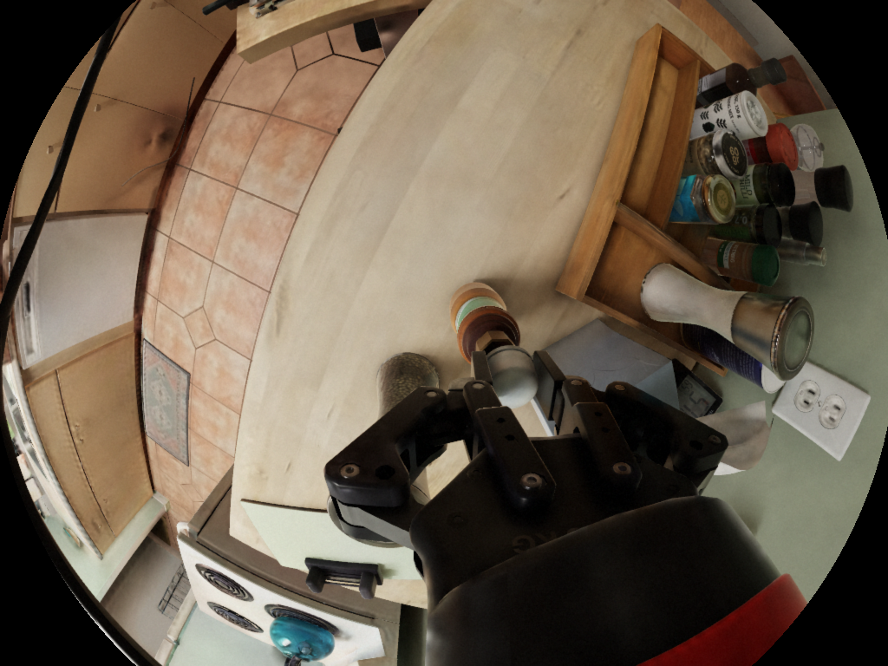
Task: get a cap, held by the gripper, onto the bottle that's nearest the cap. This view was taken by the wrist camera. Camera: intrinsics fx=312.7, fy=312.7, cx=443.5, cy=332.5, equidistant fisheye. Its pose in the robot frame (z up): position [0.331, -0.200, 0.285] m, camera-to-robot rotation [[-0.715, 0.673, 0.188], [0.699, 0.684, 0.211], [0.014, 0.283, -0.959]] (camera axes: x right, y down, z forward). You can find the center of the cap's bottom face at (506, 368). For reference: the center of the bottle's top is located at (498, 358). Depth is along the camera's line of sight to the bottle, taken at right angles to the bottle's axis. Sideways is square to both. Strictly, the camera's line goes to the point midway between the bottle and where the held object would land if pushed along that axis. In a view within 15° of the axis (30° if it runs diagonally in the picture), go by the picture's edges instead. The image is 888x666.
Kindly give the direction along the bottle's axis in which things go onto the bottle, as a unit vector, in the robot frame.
[0.00, 0.00, -1.00]
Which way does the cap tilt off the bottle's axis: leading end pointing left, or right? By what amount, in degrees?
right, 7 degrees
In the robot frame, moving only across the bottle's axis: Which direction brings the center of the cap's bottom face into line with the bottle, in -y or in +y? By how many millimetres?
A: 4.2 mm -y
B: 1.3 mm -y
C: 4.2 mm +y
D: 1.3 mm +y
A
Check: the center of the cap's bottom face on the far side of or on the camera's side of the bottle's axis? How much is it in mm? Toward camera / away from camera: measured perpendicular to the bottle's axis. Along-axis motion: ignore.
far side, 3.9 mm
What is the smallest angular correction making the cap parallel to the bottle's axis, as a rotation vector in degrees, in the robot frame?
[7, -9, 0]
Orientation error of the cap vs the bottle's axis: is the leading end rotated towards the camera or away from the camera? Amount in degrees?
towards, 10 degrees
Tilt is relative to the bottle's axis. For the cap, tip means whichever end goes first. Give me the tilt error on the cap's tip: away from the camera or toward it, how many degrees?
Toward the camera, 10°
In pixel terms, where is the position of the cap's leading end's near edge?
(496, 347)
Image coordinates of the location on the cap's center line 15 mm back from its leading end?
(511, 384)
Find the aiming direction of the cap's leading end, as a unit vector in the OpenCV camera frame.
[0.01, -0.47, 0.88]
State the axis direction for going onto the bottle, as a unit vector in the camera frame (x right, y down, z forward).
[-0.01, -0.28, 0.96]
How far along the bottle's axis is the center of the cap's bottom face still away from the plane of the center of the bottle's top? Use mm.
9.0 mm
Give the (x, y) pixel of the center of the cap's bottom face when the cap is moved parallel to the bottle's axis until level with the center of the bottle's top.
(503, 362)
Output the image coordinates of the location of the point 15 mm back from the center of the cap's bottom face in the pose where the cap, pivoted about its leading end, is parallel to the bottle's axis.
(512, 379)
